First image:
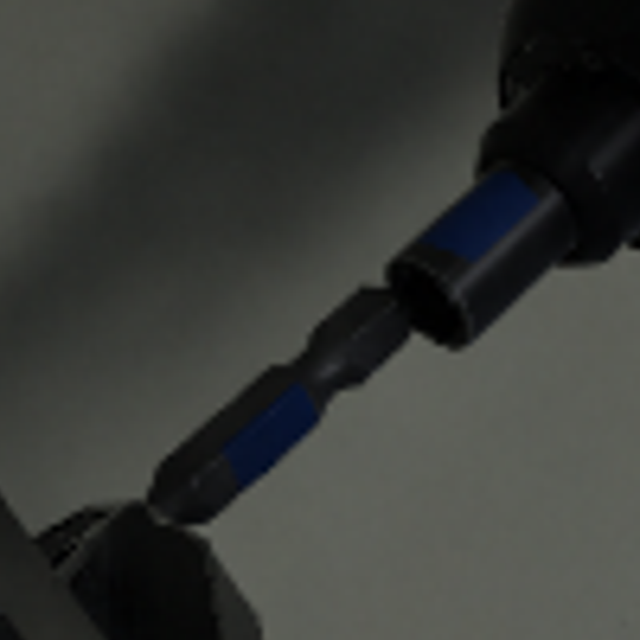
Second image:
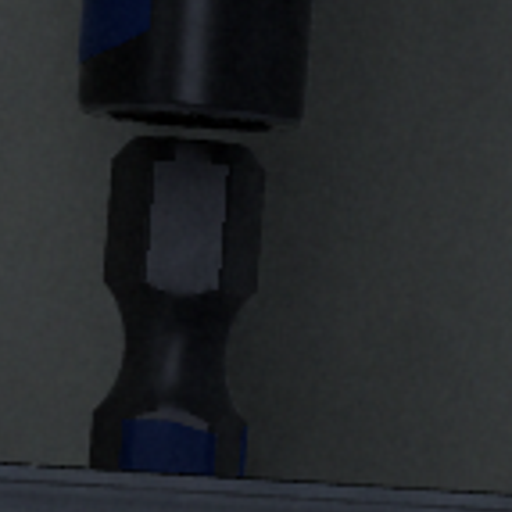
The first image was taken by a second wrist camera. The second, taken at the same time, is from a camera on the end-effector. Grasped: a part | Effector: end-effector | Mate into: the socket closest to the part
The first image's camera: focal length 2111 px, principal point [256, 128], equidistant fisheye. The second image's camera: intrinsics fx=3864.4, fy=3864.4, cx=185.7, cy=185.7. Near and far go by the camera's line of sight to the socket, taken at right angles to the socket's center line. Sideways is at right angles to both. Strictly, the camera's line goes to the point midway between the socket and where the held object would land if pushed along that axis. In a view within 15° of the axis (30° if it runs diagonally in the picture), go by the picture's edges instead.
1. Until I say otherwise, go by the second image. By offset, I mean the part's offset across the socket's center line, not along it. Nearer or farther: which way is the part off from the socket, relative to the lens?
Farther

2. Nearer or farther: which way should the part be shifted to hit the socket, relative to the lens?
Nearer
